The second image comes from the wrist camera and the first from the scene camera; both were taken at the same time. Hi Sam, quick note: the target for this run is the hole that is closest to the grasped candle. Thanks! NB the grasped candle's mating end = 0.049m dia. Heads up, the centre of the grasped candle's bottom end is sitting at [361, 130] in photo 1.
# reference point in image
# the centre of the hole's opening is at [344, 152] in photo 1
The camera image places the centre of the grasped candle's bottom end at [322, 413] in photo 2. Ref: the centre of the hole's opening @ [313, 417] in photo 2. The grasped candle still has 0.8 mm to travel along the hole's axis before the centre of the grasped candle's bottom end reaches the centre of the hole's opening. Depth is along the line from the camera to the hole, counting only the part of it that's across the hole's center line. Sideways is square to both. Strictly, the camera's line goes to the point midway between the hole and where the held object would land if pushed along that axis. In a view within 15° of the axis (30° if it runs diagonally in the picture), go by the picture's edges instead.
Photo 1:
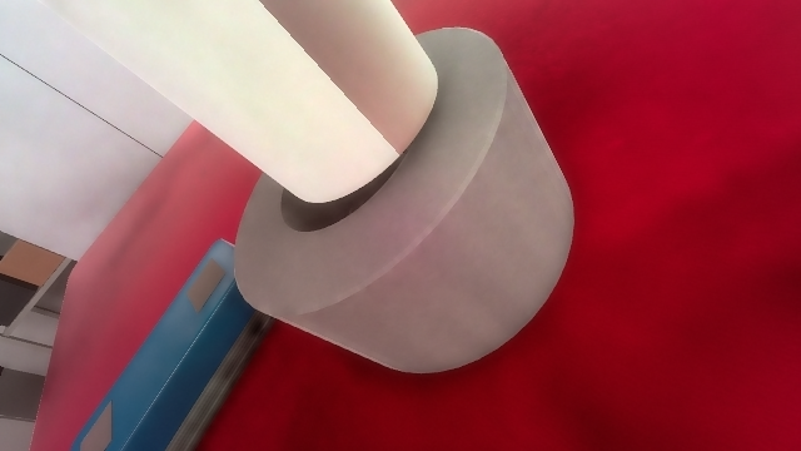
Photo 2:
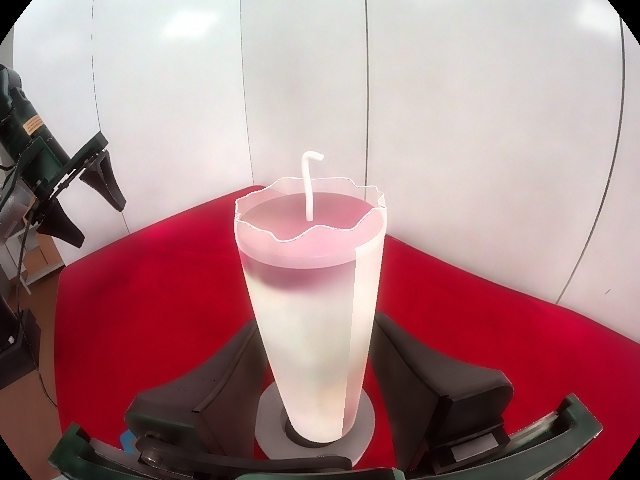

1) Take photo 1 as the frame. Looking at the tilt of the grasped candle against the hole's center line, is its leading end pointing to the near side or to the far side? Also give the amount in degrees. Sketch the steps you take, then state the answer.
Leading end at [361, 130]
30 mm back along its center line: [271, 34]
If it were straight, that would be at [270, 36]
The difference has a component of 0.6 px to the far side
At about 0.77 px/mm, that's 0.6 / 0.77 = 0.8 mm
Its back end leans asin(0.8 / 30) = 2° that way, so its leading end points to the near side
Answer: 2 degrees to the near side
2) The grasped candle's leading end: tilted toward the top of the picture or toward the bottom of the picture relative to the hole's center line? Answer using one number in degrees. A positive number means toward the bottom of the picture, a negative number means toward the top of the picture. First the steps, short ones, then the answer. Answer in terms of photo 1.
Leading end at [361, 130]
30 mm back along its center line: [271, 34]
If it were straight, that would be at [270, 36]
The difference has a component of 1.6 px toward the top of the picture
At about 4.7 px/mm, that's 1.6 / 4.7 = 0.3 mm
Its back end leans asin(0.3 / 30) = 1° that way, so its leading end points toward the bottom of the picture
Answer: 1
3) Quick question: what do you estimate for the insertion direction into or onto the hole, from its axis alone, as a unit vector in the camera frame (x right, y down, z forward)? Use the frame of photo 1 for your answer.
[0.58, 0.51, 0.63]
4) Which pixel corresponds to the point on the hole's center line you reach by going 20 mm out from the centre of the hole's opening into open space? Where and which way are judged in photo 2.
[312, 408]
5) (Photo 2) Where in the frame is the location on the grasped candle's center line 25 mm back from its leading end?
[321, 400]
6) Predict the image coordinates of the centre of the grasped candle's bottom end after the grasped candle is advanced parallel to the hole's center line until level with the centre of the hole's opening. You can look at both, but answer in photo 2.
[322, 413]
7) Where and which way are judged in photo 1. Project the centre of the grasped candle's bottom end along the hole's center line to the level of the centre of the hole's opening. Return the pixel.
[363, 132]
